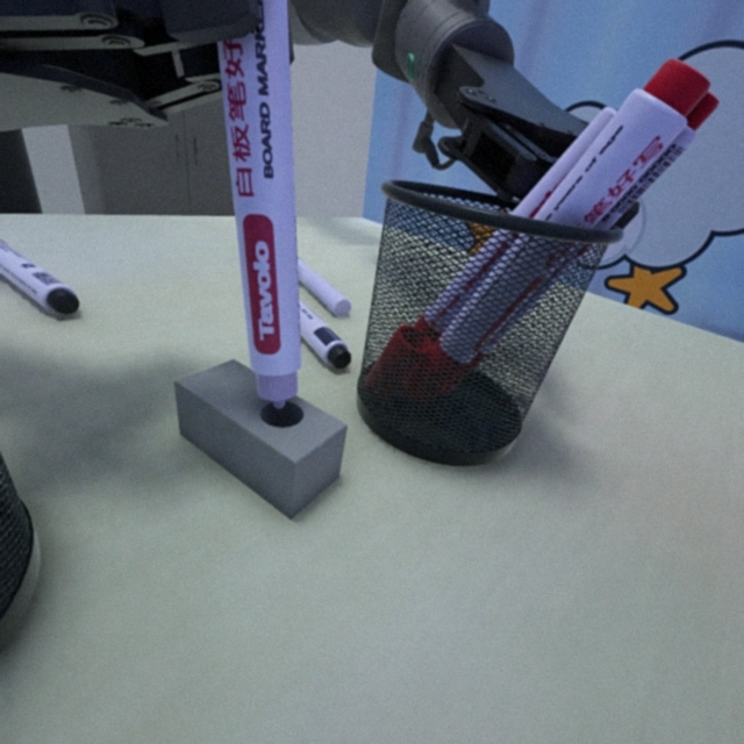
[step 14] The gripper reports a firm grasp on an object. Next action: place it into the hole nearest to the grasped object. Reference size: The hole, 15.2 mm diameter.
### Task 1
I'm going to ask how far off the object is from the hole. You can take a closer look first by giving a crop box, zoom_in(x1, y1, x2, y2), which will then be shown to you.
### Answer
zoom_in(190, 290, 390, 490)
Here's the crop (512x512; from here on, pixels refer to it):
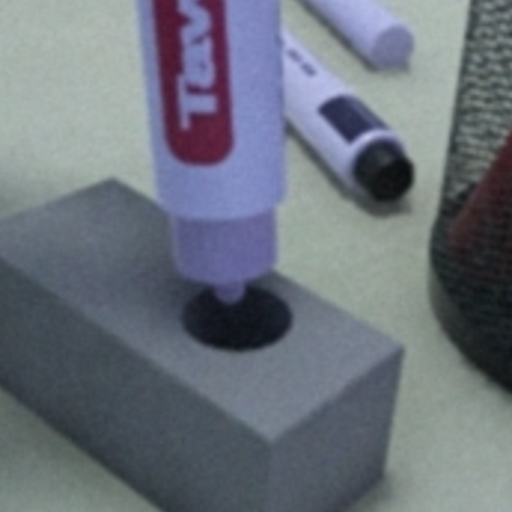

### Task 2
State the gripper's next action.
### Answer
Swing the object's top 6° right and 7° toward the camera, pivoting on its leading end. Shift the object 1.1 mm right and 1.5 mm toward the camera. Then slide it straight in.
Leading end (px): (230, 301)
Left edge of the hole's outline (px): (180, 315)
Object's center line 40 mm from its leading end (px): (210, 18)
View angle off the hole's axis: 52°
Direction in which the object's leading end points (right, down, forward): [-0.04, 0.91, 0.41]
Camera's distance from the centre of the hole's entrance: 14.1 cm
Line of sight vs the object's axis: 61°
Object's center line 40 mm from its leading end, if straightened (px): (244, 33)
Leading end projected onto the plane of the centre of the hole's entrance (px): (229, 309)
